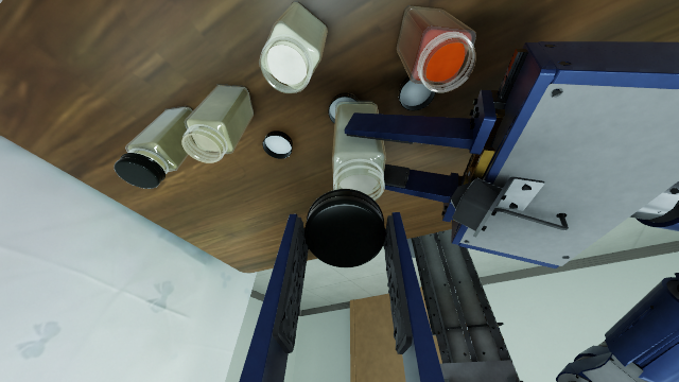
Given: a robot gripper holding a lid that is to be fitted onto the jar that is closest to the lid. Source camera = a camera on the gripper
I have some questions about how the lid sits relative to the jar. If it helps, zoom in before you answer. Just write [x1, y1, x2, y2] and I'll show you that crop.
[260, 70, 480, 290]
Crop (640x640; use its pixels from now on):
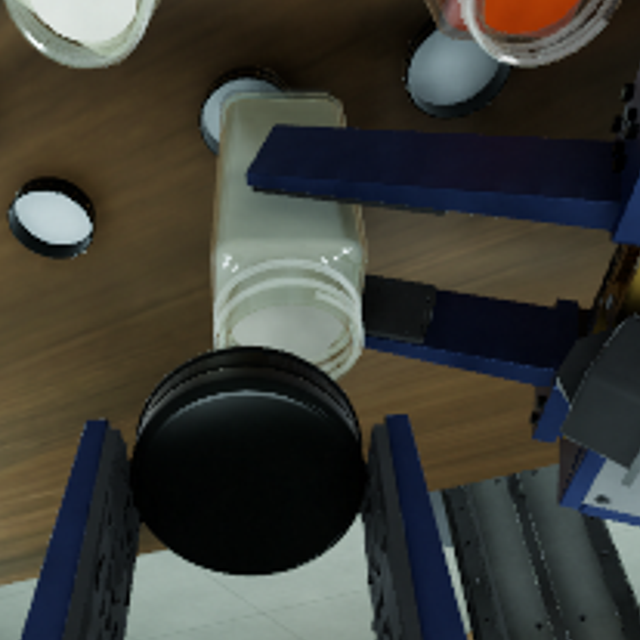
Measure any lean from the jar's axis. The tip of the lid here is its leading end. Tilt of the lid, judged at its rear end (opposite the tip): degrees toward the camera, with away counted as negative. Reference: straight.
23°
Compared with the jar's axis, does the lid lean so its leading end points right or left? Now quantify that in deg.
0 deg
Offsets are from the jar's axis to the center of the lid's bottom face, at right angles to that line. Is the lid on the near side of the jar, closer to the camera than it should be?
Yes
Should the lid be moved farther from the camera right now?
Yes
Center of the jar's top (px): (288, 352)
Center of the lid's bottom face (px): (248, 447)
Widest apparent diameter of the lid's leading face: 224 px
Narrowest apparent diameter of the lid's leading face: 191 px
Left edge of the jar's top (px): (216, 354)
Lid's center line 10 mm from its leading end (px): (247, 478)
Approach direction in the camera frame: [0.02, -0.73, 0.68]
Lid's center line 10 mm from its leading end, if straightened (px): (248, 494)
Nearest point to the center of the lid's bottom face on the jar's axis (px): (296, 503)
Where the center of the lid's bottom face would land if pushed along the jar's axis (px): (249, 292)
